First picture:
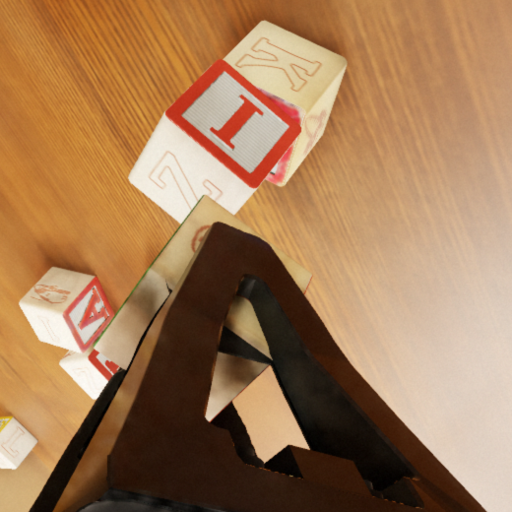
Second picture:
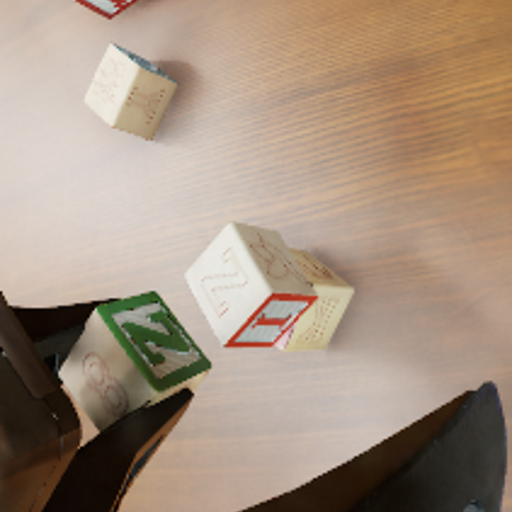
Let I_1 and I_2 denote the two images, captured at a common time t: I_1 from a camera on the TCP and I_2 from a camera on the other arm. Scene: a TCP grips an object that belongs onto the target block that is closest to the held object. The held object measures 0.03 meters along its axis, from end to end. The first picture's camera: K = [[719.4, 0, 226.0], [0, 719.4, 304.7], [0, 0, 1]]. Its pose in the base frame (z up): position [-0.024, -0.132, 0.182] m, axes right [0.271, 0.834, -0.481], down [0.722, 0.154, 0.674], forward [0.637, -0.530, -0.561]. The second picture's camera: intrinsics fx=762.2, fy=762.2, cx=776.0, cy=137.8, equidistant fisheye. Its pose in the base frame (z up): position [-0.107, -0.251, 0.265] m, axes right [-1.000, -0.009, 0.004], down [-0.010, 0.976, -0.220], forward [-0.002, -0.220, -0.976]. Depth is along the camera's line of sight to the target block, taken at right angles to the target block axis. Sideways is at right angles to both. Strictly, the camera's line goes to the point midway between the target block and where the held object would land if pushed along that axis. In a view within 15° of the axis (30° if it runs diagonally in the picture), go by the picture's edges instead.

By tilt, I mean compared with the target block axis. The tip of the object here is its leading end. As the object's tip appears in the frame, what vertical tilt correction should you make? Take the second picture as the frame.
Tip tilted down
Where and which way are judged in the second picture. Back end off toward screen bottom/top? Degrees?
Toward screen bottom, 12°
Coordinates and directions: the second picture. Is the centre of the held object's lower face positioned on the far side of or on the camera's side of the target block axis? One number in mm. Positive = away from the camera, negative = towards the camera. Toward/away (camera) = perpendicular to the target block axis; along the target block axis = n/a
8.4
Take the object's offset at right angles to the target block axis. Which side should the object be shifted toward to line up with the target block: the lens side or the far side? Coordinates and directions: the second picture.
the lens side
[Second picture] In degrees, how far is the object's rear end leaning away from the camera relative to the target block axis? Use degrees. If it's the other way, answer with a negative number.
-7
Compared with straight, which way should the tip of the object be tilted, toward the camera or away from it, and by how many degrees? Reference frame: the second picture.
Toward the camera, 7°
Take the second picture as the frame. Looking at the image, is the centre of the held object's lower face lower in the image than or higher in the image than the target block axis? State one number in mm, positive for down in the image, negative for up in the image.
24.0
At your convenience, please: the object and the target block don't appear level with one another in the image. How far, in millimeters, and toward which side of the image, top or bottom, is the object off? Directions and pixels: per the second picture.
Toward the bottom, 24.0 mm
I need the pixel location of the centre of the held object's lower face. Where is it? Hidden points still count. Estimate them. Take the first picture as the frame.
(227, 271)
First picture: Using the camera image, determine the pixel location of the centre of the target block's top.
(186, 184)
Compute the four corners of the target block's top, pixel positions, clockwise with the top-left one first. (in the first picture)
(162, 113), (255, 190), (206, 246), (125, 179)
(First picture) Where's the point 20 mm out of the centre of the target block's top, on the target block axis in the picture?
(145, 231)
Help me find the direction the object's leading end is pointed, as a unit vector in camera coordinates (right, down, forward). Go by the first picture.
[0.33, -0.59, 0.74]
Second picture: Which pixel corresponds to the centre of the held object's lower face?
(162, 357)
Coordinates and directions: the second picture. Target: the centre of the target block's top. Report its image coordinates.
(224, 284)
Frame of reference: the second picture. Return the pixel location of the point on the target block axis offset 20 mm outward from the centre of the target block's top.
(185, 280)
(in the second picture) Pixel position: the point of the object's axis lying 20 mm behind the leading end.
(124, 373)
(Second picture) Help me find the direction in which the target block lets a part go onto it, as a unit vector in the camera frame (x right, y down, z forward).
[0.00, 0.22, 0.98]
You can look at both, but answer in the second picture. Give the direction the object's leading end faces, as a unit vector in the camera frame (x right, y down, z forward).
[-0.13, 0.01, 0.99]
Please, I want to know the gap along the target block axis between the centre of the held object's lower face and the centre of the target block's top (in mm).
23.4
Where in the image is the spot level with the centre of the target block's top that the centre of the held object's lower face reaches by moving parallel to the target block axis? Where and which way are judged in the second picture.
(209, 356)
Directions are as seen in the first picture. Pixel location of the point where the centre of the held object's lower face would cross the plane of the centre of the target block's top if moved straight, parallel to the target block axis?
(272, 211)
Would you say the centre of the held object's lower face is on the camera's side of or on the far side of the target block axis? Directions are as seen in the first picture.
camera's side
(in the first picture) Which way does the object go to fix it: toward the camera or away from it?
Away from the camera, 13.5 mm.
